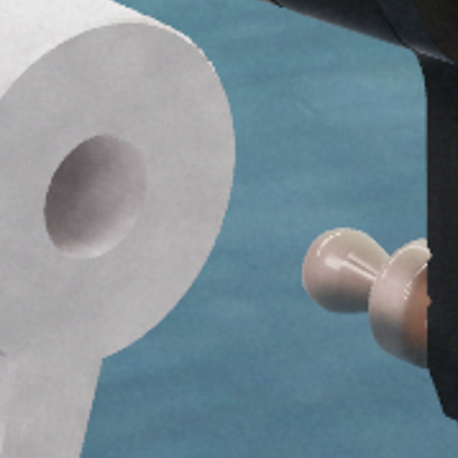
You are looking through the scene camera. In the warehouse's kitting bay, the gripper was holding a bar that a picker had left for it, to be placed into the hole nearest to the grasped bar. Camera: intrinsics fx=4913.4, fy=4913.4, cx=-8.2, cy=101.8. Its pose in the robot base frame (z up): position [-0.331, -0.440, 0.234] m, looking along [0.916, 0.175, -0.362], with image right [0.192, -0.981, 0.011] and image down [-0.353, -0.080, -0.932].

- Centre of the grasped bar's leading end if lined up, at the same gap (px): [252, 273]
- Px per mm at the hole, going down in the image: 10.8
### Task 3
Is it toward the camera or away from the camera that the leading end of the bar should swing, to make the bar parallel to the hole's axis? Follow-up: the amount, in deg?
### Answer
0.0°
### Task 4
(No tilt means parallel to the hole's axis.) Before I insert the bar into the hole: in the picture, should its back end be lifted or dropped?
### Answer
Dropped
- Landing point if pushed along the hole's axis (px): [166, 187]
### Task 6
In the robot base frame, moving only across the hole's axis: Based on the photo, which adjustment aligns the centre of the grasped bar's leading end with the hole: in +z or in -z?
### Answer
+z
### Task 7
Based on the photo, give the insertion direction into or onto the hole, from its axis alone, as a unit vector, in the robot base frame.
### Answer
[0.66, 0.75, 0.00]
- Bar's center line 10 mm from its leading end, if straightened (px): [397, 298]
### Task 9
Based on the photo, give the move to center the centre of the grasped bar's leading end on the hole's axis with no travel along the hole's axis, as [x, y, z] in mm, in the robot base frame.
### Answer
[-6.3, 5.6, 1.1]
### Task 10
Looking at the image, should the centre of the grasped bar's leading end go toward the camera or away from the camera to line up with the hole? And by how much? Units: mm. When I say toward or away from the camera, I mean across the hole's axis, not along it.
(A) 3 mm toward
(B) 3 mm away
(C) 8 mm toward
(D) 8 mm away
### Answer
C
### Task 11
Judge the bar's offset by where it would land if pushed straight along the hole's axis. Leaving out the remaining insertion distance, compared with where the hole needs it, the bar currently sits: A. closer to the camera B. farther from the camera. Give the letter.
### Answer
B
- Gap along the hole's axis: 22 mm
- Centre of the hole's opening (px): [96, 196]
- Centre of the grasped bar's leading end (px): [322, 262]
